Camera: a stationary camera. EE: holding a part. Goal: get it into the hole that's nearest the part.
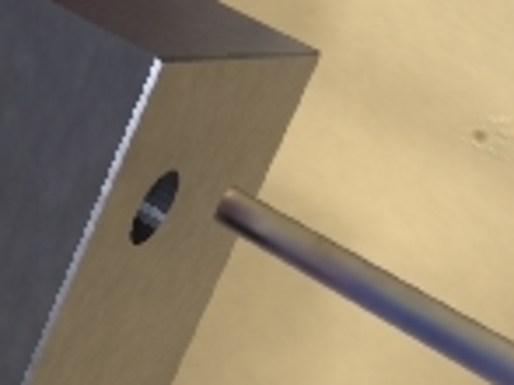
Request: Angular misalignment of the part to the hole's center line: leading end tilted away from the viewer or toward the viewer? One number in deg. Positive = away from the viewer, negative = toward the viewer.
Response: 0
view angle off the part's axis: 74 degrees
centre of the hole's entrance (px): (155, 207)
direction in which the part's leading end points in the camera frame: [-0.83, -0.47, 0.29]
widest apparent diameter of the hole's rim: 85 px
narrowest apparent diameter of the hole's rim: 28 px
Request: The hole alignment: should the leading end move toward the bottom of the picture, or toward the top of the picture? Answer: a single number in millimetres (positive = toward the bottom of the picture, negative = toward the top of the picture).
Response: 3.7
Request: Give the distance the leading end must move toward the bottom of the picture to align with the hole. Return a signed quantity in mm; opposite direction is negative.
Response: 3.7
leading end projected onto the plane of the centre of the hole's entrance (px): (164, 170)
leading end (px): (225, 204)
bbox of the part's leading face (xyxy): [213, 186, 236, 222]
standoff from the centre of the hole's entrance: 7.2 mm
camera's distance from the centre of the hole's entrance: 12.2 cm
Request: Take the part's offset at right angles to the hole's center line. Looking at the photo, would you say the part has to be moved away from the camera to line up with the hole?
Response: Yes
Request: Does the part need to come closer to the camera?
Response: No.
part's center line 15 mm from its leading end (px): (358, 280)
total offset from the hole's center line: 4.8 mm
